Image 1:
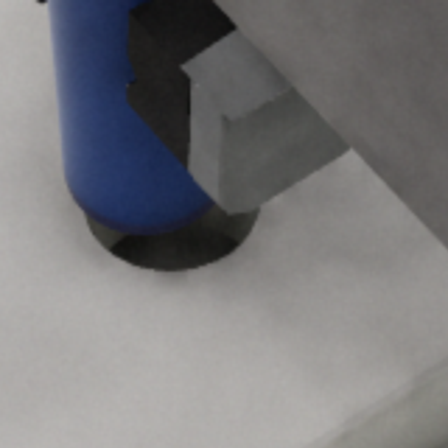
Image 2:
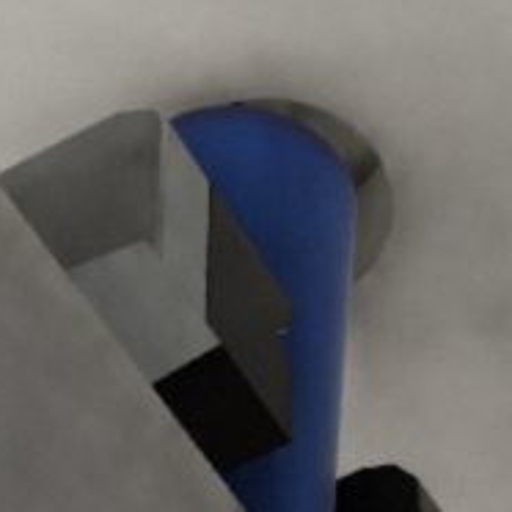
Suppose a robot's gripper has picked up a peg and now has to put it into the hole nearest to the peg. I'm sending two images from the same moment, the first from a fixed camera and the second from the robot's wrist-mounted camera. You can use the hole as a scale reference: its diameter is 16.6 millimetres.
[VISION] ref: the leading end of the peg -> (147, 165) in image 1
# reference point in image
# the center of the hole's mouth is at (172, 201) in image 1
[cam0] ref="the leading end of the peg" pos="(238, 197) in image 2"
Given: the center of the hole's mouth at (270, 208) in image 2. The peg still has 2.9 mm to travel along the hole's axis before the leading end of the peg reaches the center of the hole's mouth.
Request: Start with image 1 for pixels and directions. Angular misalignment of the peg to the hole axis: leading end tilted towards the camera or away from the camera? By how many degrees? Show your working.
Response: Leading end at (147, 165)
20 mm back along its center line: (138, 53)
If it were straight, that would be at (139, 30)
The difference has a component of 21.8 px towards the camera
At about 8.19 px/mm, that's 21.8 / 8.19 = 2.7 mm
Its back end leans asin(2.7 / 20) = 8° that way, so its leading end points away from the camera
Answer: Away, 8°
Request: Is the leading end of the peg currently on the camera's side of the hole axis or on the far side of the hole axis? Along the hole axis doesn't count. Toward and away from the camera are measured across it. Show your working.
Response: Image 1: leading end at (147, 165), hole at (172, 201)
Image 2: leading end at (238, 197), hole at (270, 208)
Let g be the gap along the axis, d the offset away from image 1's camera, and s the offset to the right in image 1
s ≈ -2.2 mm
In image 1 it looks 3.6 mm out along the axis: 0.63 g + 0.78 d = 3.6
In image 2 it looks -0.5 mm out along the axis: 0.5 g - 0.87 d - 0.01 s = -0.5
Solving: g = 2.9 mm, d = 2.3 mm
Answer: Far side
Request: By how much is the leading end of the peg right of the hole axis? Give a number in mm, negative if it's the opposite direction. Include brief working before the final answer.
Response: Leading end at (147, 165), hole at (172, 201)
Gap along the axis ≈ 2.9 mm
Pushed straight in, it lands at (148, 184)
Its miss has a component of 23.1 px left
Scale that way ≈ 10.36 px/mm
Offset = 23.1 / 10.36 = 2.2 mm
Answer: -2.2
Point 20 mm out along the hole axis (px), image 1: (165, 68)
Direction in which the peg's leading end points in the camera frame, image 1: [0.01, 0.47, 0.88]
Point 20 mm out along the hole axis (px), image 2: (255, 364)
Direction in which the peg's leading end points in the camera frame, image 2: [0.05, -0.64, 0.77]
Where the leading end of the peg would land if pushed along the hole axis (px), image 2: (241, 177)
